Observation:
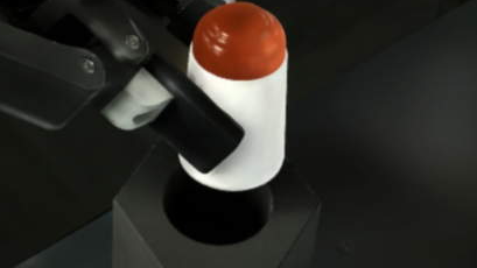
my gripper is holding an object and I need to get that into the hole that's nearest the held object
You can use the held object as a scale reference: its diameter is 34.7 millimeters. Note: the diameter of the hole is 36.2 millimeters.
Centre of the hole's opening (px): (217, 200)
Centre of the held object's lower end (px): (230, 158)
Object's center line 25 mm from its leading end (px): (235, 101)
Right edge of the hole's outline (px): (272, 205)
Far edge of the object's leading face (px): (233, 124)
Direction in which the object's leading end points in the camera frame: [-0.06, 0.73, 0.68]
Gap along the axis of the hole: 10.7 mm
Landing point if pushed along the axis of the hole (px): (228, 178)
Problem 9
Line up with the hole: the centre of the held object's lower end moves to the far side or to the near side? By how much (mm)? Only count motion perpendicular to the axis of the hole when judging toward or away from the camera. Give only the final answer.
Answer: 9.3 mm to the near side
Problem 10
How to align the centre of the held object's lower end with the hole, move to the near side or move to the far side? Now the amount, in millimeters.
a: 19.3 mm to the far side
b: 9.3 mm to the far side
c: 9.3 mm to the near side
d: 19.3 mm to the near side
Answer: c
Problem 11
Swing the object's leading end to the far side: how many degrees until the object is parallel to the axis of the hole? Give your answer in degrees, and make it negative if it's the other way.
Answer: +8
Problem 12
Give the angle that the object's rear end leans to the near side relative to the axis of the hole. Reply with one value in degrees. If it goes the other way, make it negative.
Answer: -8
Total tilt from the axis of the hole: 8°
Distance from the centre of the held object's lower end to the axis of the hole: 9.8 mm
